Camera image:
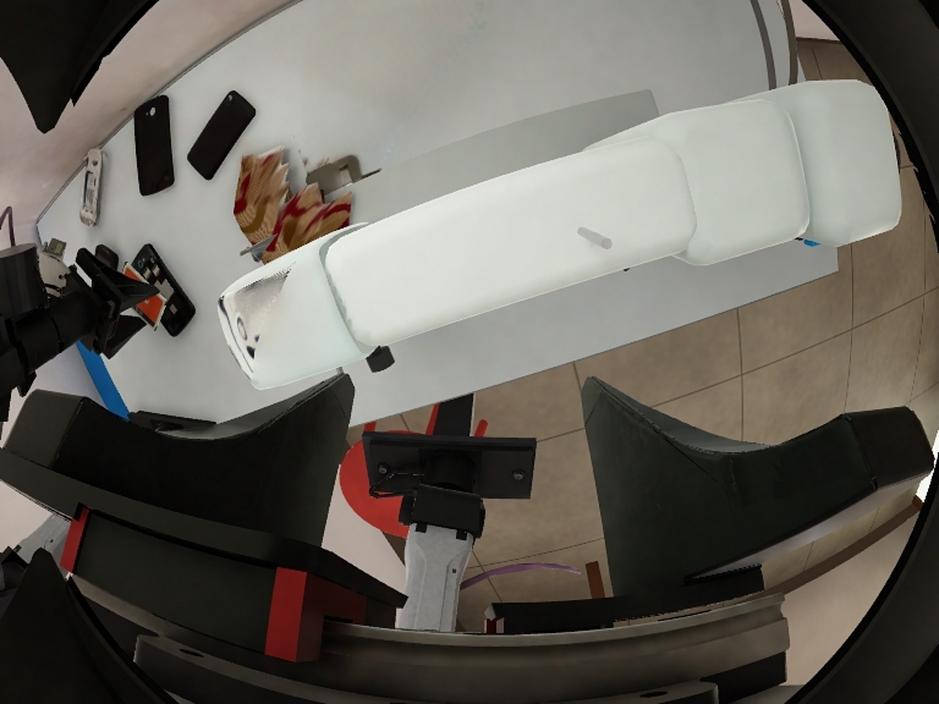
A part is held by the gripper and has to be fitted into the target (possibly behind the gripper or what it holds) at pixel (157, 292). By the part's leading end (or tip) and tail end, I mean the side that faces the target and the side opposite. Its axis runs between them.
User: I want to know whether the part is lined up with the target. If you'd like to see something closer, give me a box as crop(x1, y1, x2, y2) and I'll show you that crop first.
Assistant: crop(80, 220, 230, 370)
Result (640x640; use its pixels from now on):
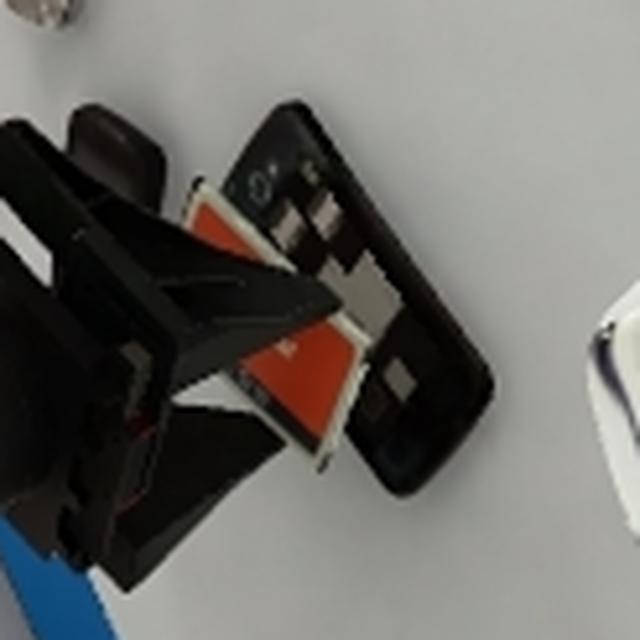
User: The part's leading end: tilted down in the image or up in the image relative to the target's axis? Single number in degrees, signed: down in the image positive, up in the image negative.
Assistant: -4
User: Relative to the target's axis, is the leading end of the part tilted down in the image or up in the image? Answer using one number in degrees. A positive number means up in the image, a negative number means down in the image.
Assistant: 4
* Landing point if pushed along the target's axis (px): (330, 294)
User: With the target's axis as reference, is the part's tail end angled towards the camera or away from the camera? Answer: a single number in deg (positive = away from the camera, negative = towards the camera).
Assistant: -2
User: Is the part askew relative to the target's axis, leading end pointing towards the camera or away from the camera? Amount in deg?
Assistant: 2° away
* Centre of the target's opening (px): (333, 307)
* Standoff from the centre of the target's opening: 3.44 cm
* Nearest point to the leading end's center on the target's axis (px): (264, 337)
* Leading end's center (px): (261, 324)
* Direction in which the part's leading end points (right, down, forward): [0.00, -0.44, 0.90]
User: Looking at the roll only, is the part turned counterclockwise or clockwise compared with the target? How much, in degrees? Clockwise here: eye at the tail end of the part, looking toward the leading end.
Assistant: 11° counterclockwise
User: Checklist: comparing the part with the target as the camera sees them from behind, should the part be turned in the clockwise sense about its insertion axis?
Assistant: Yes
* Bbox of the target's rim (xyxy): [234, 151, 444, 458]
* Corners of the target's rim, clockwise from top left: (302, 151), (444, 356), (370, 458), (234, 261)
